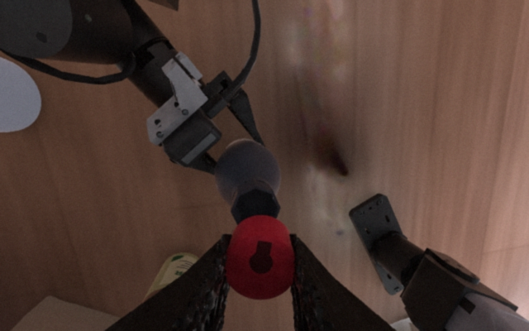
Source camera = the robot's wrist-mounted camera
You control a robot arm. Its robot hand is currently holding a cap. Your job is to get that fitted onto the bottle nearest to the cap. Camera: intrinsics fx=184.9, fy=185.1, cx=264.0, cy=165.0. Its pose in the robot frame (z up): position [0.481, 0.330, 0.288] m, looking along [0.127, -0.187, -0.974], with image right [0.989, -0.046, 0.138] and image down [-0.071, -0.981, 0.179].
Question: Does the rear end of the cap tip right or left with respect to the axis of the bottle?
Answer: Left

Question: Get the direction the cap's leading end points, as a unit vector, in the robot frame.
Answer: [0.16, 0.00, -0.99]

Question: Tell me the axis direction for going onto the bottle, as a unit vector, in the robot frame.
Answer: [0.00, 0.00, -1.00]

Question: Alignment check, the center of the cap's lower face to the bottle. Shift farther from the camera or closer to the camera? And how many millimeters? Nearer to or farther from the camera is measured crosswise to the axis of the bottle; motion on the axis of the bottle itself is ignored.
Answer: Closer, 17 mm

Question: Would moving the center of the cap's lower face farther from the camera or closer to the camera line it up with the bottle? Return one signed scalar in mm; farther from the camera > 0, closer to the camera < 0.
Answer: -17

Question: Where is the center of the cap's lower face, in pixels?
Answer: (261, 242)

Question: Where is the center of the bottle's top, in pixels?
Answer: (256, 210)

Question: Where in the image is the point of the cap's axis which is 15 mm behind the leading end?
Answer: (260, 263)

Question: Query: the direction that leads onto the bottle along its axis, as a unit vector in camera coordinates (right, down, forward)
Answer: [-0.14, -0.18, 0.97]

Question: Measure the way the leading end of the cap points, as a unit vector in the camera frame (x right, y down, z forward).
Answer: [0.02, -0.19, 0.98]

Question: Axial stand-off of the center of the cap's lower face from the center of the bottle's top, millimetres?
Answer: 5 mm

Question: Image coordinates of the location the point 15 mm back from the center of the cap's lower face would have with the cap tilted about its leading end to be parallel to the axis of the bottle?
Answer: (265, 262)

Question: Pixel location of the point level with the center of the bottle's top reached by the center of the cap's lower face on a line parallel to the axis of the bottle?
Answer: (260, 237)

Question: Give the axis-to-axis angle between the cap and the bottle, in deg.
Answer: 9°
